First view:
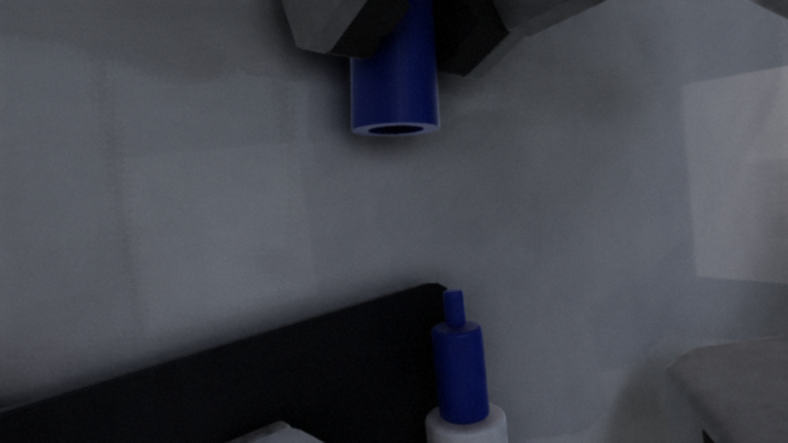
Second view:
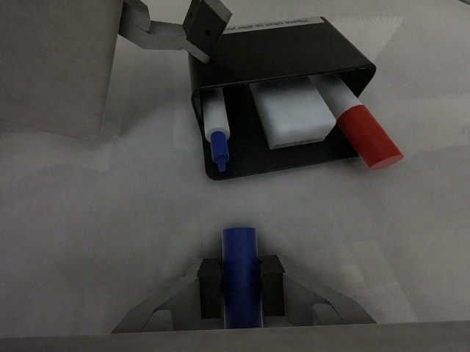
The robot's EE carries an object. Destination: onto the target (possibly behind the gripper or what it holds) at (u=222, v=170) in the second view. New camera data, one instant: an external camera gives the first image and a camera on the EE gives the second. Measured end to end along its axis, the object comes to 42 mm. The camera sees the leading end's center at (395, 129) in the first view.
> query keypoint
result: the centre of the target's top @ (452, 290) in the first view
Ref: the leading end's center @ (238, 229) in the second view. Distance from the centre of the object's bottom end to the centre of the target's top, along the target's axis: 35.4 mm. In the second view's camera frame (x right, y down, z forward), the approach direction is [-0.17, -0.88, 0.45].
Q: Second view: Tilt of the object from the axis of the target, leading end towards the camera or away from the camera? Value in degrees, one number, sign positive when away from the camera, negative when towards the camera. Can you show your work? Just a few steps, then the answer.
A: If it were straight, the object would be seen about 82° from end-on
It's seen about 83° from end-on
Its rear end leans 83 - 82 = 1° away from the camera, so its leading end points towards the camera
Answer: -1
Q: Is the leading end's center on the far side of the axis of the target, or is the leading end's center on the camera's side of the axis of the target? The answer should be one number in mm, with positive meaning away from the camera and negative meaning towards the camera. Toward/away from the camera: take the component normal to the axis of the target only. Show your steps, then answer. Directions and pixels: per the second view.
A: The second view: leading end at (238, 229), target at (222, 170)
The first view: leading end at (395, 129), target at (452, 290)
Let g be the gap along the axis, d the offset away from the second view's camera, and s the offset to the right in the second view
s ≈ 4.0 mm
In the second view it looks 34.4 mm out along the axis: 0.87 g + 0.5 d - 0.01 s = 34.4
In the first view it looks -8.0 mm across the axis (right is positive): -0.68 d - 0.74 s = -8.0
Solving: g = 35.3 mm, d = 7.4 mm
Answer: 7.4
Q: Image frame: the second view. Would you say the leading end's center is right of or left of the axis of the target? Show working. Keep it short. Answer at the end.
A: Leading end at (238, 229), target at (222, 170)
Gap along the axis ≈ 35.4 mm
Pushed straight on, it lands at (229, 174)
Its miss has a component of 6.3 px right
Scale that way ≈ 1.56 px/mm
Offset = 6.3 / 1.56 = 4.0 mm
Answer: Right
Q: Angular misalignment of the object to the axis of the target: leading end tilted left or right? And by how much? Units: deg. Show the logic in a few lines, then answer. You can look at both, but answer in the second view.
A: Leading end at (238, 229)
30 mm back along its center line: (242, 296)
If it were straight, that would be at (250, 295)
The difference has a component of 8.1 px left
At about 2.11 px/mm, that's 8.1 / 2.11 = 3.8 mm
Its rear end leans asin(3.8 / 30) = 7° that way, so its leading end points right
Answer: Right, 7 deg
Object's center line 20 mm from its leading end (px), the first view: (392, 36)
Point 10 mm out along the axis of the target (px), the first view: (447, 244)
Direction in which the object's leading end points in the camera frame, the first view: [0.04, 1.00, 0.00]
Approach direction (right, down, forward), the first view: [0.13, 0.99, 0.10]
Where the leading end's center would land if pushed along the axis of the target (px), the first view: (416, 291)
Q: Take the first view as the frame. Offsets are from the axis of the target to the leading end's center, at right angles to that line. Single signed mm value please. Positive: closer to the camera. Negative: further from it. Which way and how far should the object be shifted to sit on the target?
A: 3.1
